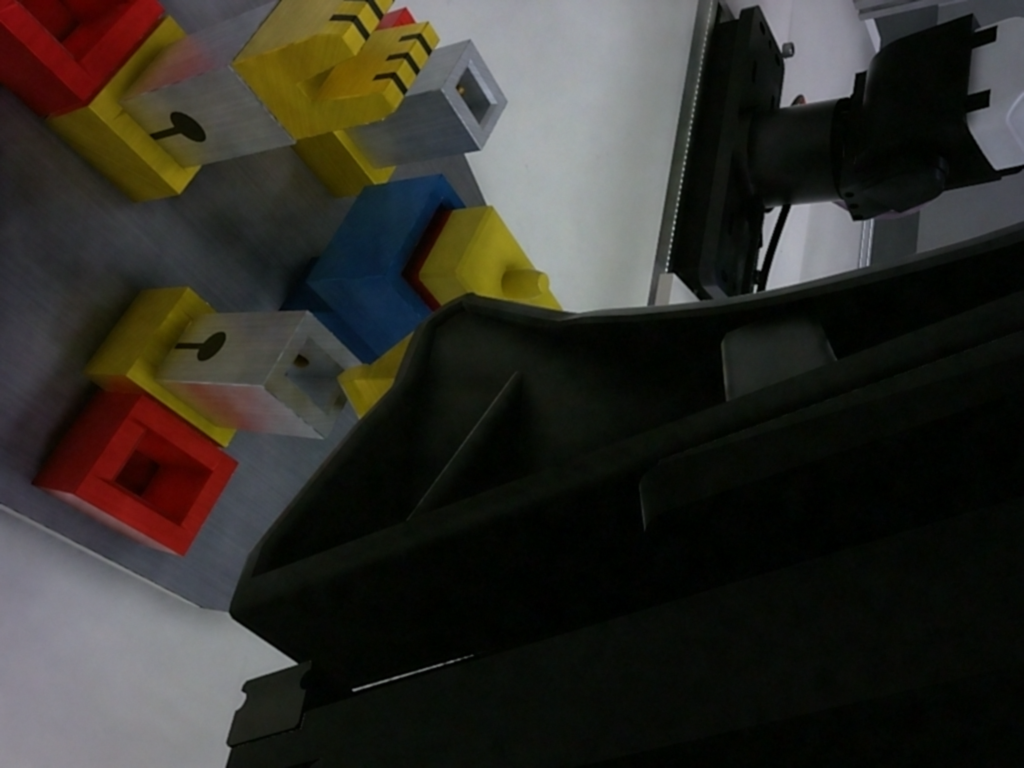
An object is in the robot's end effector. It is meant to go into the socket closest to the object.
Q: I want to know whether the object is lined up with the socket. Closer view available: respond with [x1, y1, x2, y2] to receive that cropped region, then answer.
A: [280, 260, 490, 470]
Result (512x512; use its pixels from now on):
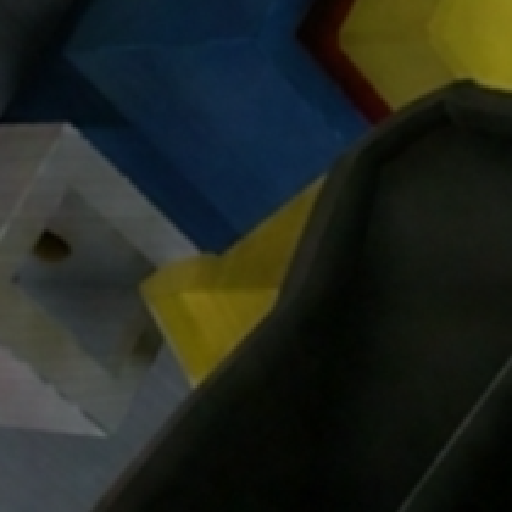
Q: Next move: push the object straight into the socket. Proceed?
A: No. Swing the object's rear end 7 degrees away from the camera, pivoting on its leading end. Roll it 21 degrees counterclockwise, as seen from its rear end. Move the object 3.8 mm up in the image and 8.2 mm toward the camera. Then guide it straight in.
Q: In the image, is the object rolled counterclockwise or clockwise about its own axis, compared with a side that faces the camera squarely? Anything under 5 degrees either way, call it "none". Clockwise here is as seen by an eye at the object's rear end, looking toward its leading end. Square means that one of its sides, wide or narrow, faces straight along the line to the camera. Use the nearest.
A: Counterclockwise
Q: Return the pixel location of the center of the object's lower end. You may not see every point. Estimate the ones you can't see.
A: (179, 326)
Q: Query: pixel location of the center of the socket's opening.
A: (91, 282)
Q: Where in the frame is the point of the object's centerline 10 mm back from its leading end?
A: (244, 329)
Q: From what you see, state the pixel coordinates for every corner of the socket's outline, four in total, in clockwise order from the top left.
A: (68, 190), (164, 281), (114, 371), (13, 283)
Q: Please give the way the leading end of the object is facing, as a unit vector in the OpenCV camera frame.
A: [-0.73, -0.01, 0.68]
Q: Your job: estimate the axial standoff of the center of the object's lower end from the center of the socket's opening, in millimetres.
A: 3.3 mm
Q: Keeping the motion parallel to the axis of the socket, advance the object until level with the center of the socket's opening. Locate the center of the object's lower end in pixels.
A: (156, 325)
